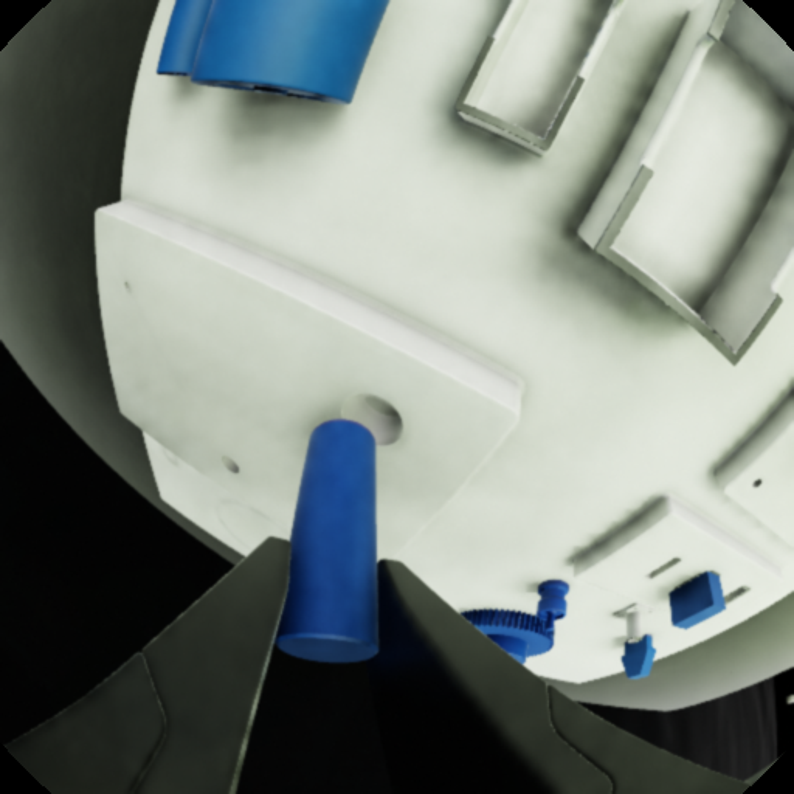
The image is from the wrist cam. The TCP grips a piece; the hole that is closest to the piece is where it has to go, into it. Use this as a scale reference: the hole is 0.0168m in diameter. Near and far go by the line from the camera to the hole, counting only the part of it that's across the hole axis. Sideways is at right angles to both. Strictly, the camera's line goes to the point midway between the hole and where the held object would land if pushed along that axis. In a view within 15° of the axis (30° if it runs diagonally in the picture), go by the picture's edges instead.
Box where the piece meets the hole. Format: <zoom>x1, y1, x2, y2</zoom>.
<zoom>130, 320, 510, 700</zoom>
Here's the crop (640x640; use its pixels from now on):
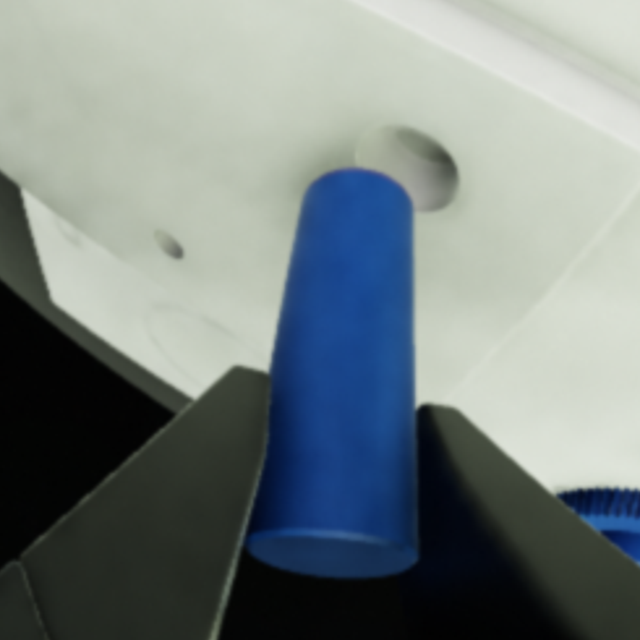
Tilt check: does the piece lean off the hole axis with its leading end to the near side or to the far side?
far side
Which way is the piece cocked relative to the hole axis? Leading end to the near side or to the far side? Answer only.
far side
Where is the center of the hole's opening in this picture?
[406, 171]
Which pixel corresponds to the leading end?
[357, 210]
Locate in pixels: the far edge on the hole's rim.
[386, 203]
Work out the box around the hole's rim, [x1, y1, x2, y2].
[356, 126, 458, 212]
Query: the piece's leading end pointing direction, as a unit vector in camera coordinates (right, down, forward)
[-0.05, -0.57, 0.82]
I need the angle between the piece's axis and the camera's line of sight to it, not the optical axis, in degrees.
42 degrees
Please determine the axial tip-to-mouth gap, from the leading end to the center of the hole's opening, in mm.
11.3 mm
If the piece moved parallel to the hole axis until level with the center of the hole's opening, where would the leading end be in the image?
[387, 163]
